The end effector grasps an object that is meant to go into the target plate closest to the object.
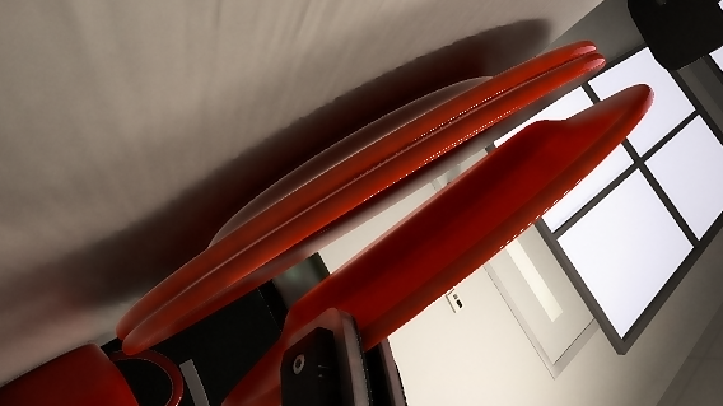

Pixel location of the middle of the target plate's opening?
(382, 206)
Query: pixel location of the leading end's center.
(413, 211)
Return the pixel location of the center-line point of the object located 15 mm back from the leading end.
(429, 233)
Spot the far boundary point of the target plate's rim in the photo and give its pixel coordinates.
(388, 208)
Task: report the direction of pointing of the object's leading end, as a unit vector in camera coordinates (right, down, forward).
[-0.60, -0.79, 0.13]
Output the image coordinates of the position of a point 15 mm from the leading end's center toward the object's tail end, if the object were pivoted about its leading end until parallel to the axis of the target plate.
(427, 234)
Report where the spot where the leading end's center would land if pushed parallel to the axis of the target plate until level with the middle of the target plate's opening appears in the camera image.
(403, 194)
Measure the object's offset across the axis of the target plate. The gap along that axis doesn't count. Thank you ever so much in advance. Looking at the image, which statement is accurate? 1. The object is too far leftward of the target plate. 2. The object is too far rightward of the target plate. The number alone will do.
2
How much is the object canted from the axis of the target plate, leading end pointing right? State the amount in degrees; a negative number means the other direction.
-6
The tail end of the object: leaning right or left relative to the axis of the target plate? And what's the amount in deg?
6° right
